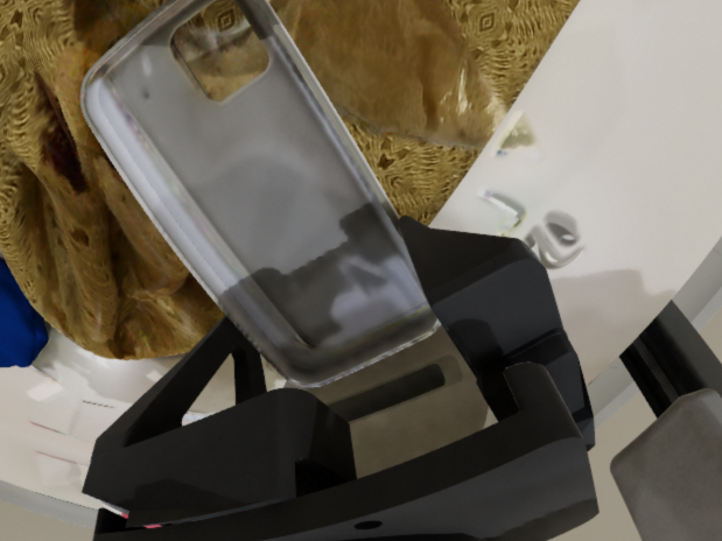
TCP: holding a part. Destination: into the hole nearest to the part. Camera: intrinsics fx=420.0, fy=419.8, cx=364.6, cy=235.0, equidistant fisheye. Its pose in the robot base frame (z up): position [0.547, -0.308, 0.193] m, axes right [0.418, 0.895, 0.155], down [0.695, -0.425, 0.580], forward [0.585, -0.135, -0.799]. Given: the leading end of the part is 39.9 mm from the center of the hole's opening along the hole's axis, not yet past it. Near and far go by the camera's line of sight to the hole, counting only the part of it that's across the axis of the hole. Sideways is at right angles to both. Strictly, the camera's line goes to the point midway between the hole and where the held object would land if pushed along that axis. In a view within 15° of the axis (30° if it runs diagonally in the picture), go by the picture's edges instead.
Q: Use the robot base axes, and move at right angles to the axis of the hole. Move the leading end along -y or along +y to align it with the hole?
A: -y
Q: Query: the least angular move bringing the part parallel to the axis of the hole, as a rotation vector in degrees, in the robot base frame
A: [0, 14, -4]
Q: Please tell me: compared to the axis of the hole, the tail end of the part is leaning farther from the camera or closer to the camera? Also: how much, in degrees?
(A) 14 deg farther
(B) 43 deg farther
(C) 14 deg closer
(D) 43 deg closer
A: A
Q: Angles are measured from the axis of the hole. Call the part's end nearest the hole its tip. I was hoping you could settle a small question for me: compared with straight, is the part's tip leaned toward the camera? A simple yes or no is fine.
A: Yes
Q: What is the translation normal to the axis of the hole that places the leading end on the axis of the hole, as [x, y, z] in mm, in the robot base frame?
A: [0.0, -18.6, -5.6]
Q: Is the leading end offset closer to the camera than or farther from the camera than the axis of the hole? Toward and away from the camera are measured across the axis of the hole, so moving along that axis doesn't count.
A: closer
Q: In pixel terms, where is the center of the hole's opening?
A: [371, 401]
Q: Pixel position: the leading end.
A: [374, 356]
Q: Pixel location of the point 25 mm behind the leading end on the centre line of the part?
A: [341, 312]
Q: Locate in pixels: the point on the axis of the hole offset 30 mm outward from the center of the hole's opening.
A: [343, 373]
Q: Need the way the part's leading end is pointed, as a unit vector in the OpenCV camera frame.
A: [0.50, 0.79, 0.36]
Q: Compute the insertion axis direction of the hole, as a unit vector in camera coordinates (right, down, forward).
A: [0.42, 0.69, 0.59]
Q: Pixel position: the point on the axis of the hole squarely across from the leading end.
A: [332, 361]
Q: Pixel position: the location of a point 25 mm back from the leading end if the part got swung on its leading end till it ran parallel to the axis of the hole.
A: [346, 321]
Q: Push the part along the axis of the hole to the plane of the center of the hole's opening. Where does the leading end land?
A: [408, 397]
